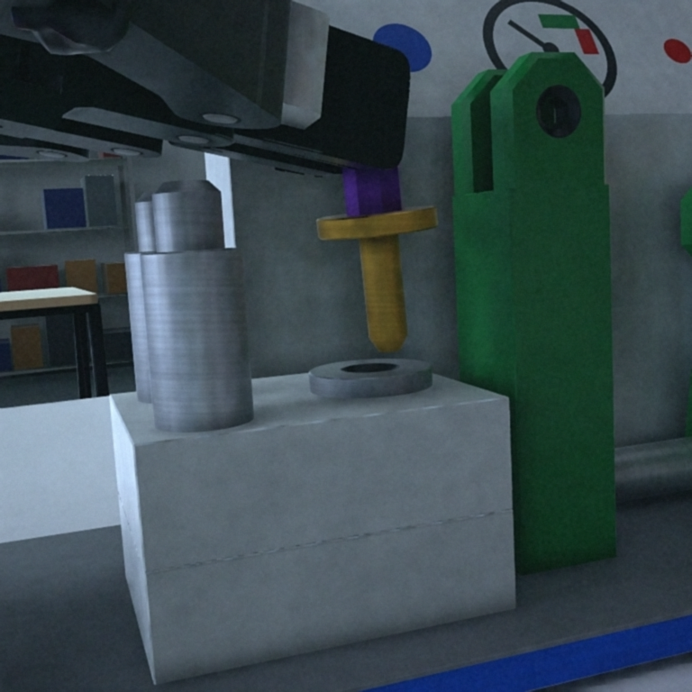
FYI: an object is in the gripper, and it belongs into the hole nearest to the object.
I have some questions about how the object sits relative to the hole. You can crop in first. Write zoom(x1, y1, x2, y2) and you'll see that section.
zoom(270, 230, 480, 440)
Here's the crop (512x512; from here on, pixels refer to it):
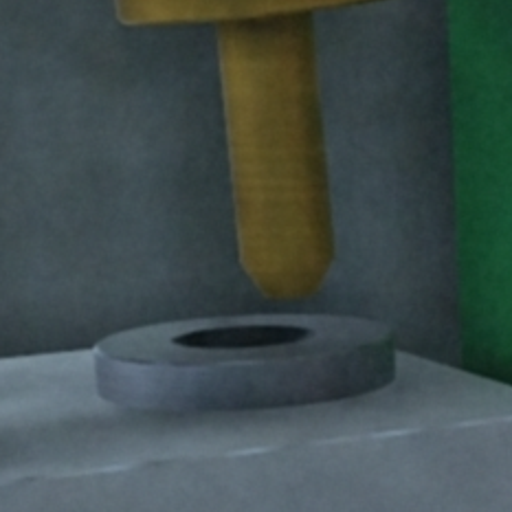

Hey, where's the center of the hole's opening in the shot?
[243, 336]

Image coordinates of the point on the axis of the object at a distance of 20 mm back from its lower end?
[267, 55]

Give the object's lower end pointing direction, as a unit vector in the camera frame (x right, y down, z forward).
[0.11, 0.98, 0.18]

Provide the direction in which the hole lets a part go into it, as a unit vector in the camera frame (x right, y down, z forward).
[0.06, 0.99, 0.13]

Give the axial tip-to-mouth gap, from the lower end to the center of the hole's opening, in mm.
4.3 mm

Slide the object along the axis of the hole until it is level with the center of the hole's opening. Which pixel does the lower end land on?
[294, 343]

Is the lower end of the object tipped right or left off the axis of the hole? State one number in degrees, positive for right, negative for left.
3

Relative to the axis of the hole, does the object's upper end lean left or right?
left

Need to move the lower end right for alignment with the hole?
no

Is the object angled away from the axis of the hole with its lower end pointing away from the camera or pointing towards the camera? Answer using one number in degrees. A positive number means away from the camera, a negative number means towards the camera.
3

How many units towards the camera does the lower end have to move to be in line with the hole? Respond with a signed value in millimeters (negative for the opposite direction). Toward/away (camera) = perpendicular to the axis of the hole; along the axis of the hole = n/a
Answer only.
-5.0
